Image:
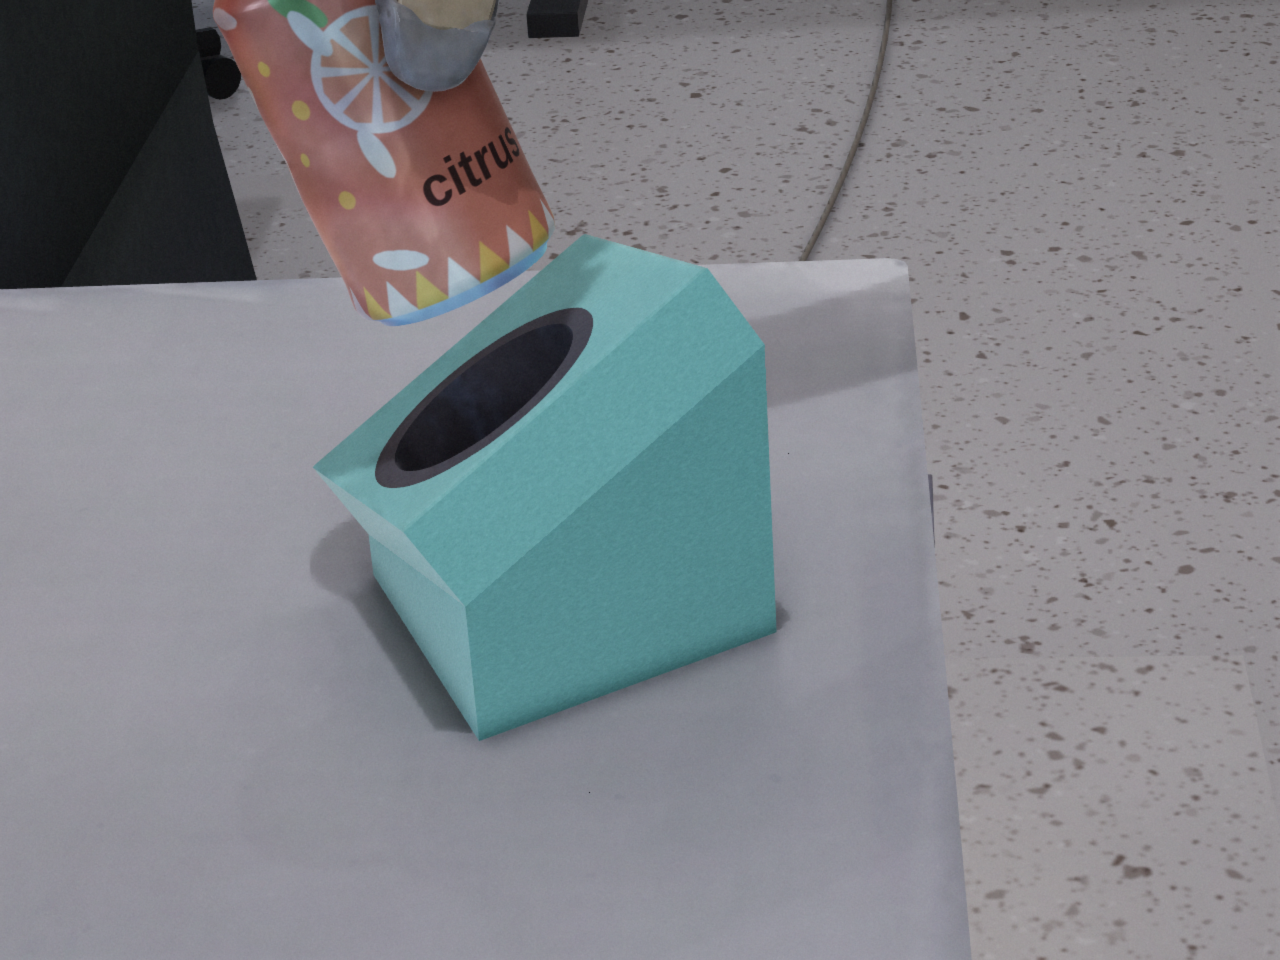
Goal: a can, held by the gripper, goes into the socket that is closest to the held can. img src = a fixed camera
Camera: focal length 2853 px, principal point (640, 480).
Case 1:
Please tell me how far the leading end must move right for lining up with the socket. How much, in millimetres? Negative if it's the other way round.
-16.9
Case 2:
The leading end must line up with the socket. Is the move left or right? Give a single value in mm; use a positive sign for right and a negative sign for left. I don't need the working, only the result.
-16.9
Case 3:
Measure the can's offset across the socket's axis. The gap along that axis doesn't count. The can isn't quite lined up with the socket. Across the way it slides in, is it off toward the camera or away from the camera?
away
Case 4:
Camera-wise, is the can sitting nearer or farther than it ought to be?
farther
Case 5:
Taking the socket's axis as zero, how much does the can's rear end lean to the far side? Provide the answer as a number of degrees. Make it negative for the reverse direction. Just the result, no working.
+2
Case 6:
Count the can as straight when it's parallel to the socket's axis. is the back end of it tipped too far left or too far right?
right
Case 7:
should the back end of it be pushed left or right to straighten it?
left
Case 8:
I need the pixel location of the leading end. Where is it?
(465, 286)
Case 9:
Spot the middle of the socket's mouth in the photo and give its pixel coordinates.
(483, 396)
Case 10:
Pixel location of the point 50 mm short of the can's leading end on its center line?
(396, 140)
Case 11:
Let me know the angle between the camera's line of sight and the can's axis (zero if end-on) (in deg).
77 degrees
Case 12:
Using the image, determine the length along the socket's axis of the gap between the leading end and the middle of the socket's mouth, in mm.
29.4 mm
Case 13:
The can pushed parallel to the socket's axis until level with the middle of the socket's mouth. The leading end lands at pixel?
(521, 357)
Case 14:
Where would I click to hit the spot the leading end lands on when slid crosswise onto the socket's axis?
(425, 324)
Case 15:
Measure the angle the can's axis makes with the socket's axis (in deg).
13 degrees
